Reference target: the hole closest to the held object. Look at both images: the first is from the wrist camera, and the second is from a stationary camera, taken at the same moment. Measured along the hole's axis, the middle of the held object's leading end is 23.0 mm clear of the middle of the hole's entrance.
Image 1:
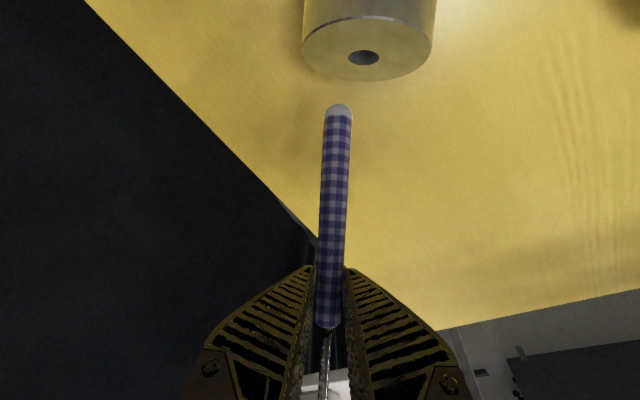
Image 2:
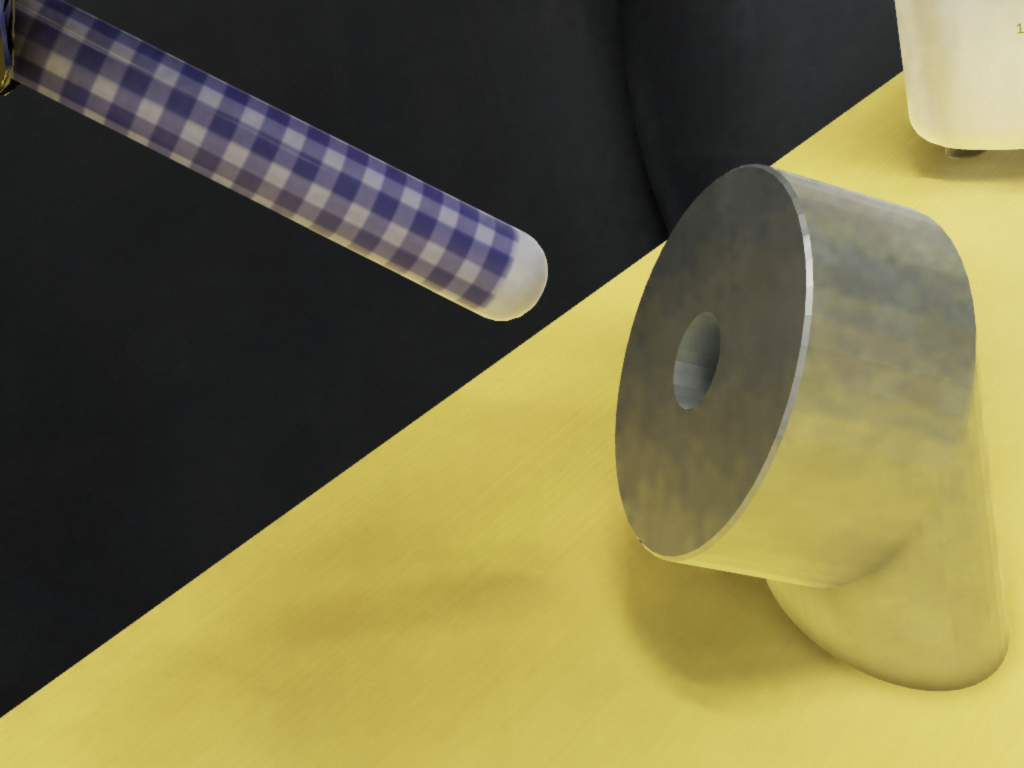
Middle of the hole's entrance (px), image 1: [363, 58]
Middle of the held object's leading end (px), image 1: [338, 105]
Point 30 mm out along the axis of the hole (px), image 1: [357, 123]
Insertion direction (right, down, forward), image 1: [0.08, -0.99, -0.09]
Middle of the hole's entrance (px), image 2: [696, 360]
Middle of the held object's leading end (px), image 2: [539, 293]
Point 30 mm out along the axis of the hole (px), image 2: [502, 314]
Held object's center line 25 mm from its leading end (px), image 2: [390, 215]
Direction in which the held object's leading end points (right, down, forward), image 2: [0.84, 0.41, 0.35]
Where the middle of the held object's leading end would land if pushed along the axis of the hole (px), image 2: [678, 327]
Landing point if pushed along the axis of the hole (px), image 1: [342, 54]
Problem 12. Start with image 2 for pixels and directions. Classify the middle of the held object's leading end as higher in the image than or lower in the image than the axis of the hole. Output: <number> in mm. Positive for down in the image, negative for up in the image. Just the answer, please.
-4.2
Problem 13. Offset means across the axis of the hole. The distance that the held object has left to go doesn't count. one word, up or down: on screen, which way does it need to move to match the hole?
down
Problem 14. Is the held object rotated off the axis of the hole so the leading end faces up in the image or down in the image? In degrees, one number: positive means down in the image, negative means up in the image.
12.9
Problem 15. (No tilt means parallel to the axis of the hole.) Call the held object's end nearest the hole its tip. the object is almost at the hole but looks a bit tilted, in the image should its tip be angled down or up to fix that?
its tip should be angled up.
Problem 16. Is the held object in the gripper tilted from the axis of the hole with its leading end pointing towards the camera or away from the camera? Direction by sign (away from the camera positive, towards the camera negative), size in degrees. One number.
4.5
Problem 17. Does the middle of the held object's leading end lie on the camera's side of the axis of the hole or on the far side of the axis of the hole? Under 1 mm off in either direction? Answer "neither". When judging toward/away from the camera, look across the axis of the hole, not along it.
Far side
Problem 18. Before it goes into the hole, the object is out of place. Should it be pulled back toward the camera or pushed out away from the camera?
Pulled back
